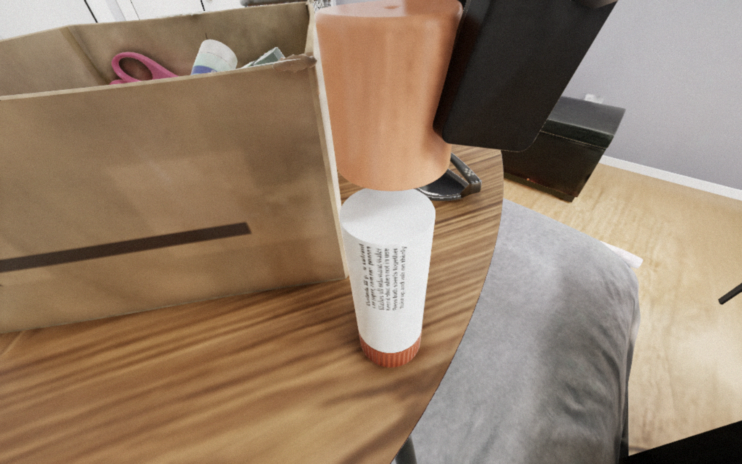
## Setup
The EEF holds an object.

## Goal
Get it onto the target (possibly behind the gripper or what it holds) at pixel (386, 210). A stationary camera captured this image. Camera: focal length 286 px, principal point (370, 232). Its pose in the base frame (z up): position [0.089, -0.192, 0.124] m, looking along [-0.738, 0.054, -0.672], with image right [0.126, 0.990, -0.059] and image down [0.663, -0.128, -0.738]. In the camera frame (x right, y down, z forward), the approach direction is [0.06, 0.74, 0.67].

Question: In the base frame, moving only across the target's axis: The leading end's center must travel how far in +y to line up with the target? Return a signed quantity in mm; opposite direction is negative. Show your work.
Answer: Move right ≈ -1.7 mm, along [0.16, 0.99, 0.00]
Move away from the camera ≈ -0.9 mm, along [-0.99, 0.16, 0.00]
y: -1.7 × 0.99 + -0.9 × 0.16 = -1.8 mm
=> -1.8
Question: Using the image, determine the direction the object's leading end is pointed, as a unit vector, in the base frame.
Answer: [-0.02, -0.01, -1.00]
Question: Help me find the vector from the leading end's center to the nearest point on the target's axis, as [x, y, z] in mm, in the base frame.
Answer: [0.6, -1.8, 0.0]
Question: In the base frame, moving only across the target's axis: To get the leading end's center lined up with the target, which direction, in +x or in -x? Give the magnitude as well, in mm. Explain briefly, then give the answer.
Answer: Move right ≈ -1.7 mm, along [0.16, 0.99, 0.00]
Move away from the camera ≈ -0.9 mm, along [-0.99, 0.16, 0.00]
x: -1.7 × 0.16 + -0.9 × -0.99 = 0.6 mm
=> 0.6 mm +x
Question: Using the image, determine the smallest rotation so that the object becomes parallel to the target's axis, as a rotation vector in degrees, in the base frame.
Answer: [0, -1, 0]
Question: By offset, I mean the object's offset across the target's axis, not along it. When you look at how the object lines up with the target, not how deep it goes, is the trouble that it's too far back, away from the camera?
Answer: Yes
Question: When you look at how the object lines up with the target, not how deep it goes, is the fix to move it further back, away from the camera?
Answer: No
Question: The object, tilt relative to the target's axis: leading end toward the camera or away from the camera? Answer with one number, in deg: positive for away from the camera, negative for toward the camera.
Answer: 1
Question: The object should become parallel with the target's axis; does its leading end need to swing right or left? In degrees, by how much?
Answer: 1° right
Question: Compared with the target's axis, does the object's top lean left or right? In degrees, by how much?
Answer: 1° right
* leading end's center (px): (392, 159)
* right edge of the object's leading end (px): (448, 157)
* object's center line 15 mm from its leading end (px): (392, 95)
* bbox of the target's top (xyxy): [339, 184, 435, 244]
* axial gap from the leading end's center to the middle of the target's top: 15.3 mm
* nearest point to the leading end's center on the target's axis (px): (385, 161)
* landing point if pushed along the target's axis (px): (392, 208)
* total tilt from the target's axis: 1°
